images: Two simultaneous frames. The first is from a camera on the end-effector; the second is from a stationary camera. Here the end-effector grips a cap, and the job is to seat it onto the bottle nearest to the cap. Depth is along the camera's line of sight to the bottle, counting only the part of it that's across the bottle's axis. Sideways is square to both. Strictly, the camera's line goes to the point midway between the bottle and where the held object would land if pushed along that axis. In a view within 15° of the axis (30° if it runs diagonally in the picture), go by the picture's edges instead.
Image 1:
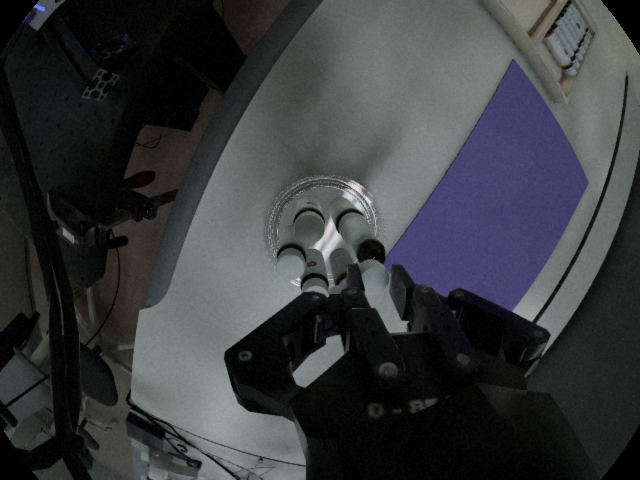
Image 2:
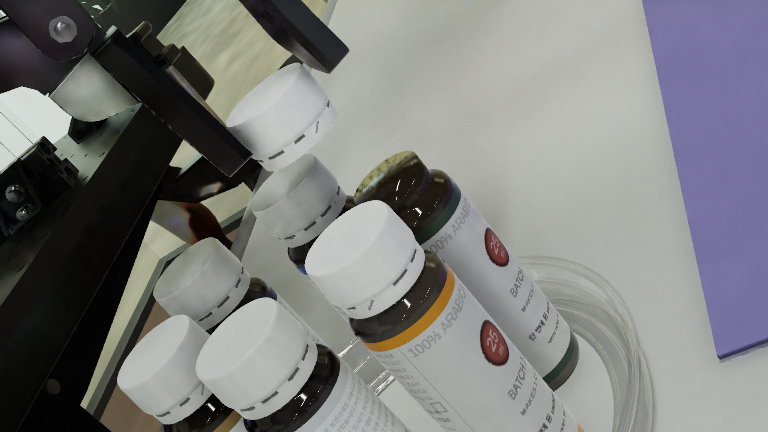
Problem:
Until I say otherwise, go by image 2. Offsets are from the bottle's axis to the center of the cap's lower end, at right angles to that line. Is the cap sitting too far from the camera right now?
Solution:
No
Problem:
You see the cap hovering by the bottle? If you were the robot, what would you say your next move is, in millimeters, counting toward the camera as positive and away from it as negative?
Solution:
-2.4 mm
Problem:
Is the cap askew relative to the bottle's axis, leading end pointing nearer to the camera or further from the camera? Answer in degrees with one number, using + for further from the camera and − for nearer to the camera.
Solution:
-1
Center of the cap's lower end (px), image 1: (369, 272)
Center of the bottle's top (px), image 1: (374, 258)
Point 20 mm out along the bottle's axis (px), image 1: (381, 269)
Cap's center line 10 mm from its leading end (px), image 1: (372, 279)
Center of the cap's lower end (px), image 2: (301, 139)
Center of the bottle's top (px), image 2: (384, 177)
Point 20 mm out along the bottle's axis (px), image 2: (331, 114)
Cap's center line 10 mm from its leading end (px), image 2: (272, 105)
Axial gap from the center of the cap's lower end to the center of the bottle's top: 20.7 mm
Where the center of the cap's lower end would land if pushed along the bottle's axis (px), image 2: (358, 205)
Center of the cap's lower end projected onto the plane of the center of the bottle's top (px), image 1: (363, 261)
